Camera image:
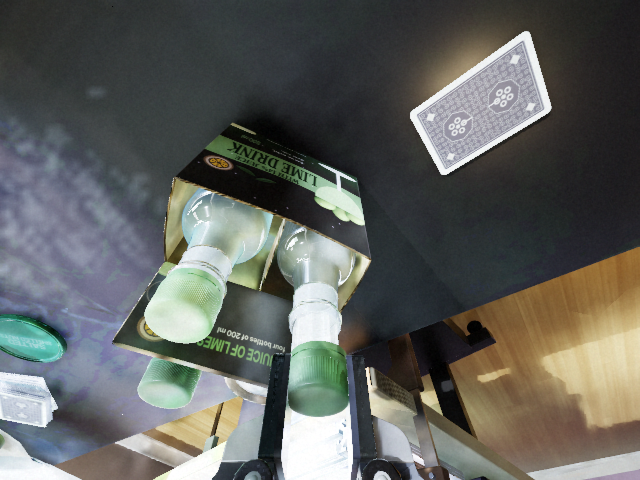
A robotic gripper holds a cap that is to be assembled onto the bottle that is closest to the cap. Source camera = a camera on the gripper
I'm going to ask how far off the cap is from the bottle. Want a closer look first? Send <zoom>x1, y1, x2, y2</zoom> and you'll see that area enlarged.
<zoom>260, 300, 370, 410</zoom>
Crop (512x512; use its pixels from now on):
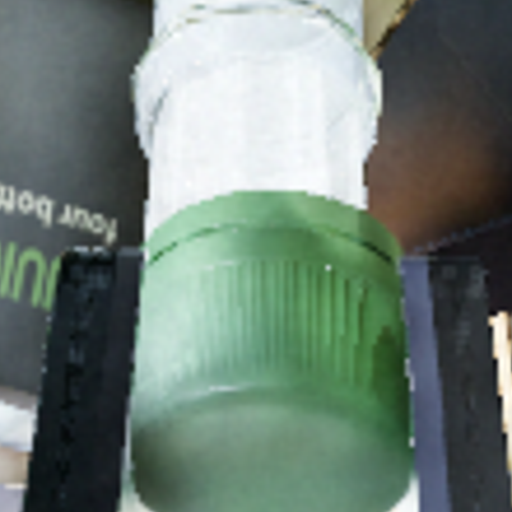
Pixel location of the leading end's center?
(271, 272)
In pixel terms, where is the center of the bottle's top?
(254, 249)
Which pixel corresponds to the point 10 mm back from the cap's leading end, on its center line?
(270, 375)
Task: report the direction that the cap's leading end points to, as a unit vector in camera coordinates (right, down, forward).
[0.00, -0.56, 0.83]
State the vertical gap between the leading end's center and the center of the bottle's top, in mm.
1
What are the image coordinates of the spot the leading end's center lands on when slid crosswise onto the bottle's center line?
(254, 261)
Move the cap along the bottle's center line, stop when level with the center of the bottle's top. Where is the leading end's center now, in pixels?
(271, 261)
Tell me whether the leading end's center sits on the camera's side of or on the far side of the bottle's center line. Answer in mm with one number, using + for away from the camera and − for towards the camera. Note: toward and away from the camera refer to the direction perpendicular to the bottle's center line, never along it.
2
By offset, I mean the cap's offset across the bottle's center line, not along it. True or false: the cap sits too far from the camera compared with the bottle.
True
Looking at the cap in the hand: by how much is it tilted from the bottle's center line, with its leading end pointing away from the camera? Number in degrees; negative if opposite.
0
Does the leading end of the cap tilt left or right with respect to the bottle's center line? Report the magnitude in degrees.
0 degrees
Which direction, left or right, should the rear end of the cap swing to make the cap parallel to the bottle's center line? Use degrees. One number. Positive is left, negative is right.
0
